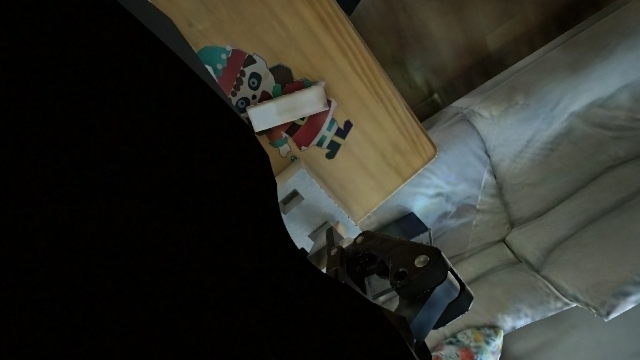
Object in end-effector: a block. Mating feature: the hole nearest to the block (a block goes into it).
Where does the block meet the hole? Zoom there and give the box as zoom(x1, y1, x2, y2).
zoom(280, 170, 400, 290)
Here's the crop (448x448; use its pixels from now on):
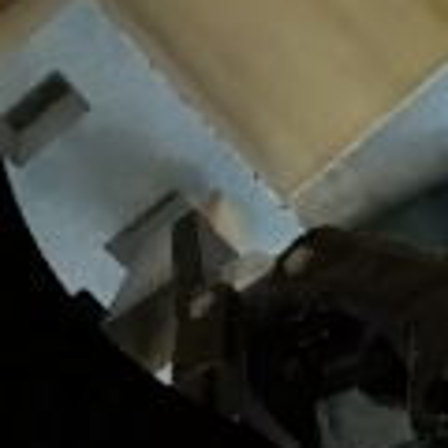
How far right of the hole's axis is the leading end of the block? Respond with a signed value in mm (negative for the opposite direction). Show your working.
Leading end at [197, 233], hole at [154, 233]
Gap along the axis ≈ 4.2 mm
Pushed straight in, it lands at [194, 225]
Its miss has a component of 40.4 px right
Scale that way ≈ 3.48 px/mm
Offset = 40.4 / 3.48 = 11.6 mm
Answer: 11.6
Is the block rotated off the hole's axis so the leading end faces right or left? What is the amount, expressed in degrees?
11° right
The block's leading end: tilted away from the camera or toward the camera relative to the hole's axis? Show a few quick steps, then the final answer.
Leading end at [197, 233]
50 mm back along its center line: [177, 288]
If it were straight, that would be at [238, 349]
The difference has a component of 64.4 px toward the camera
At about 3.51 px/mm, that's 64.4 / 3.51 = 18.3 mm
Its rear end leans asin(18.3 / 50) = 21° that way, so its leading end points away from the camera
Answer: away
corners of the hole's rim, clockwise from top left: [101, 246], [174, 187], [207, 221], [135, 278]
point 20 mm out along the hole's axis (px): [165, 274]
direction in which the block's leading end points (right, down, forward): [0.14, -0.04, 0.99]
